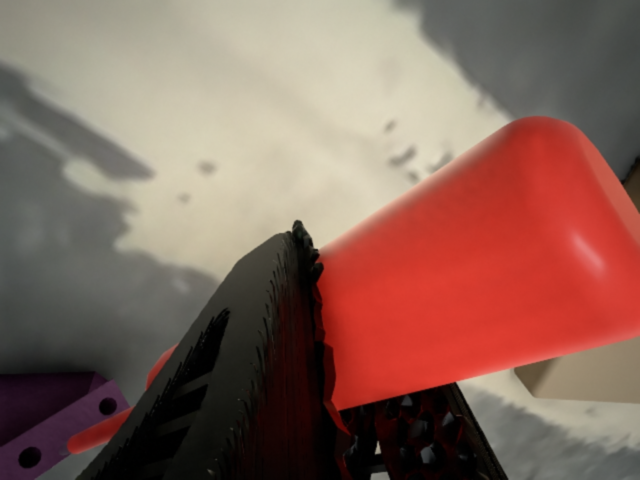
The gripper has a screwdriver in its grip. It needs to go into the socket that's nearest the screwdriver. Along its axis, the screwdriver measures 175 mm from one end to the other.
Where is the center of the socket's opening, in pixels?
(30, 457)

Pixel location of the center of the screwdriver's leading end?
(63, 450)

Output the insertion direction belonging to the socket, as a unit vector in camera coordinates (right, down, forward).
[-0.65, 0.43, 0.63]

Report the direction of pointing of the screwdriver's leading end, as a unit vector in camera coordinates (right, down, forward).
[-0.67, 0.43, 0.61]

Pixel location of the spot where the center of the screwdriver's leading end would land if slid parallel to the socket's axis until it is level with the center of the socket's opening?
(45, 458)

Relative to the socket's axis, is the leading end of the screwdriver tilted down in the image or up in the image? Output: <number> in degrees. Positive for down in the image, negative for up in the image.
0

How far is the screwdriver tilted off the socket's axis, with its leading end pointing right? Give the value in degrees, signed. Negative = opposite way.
-1
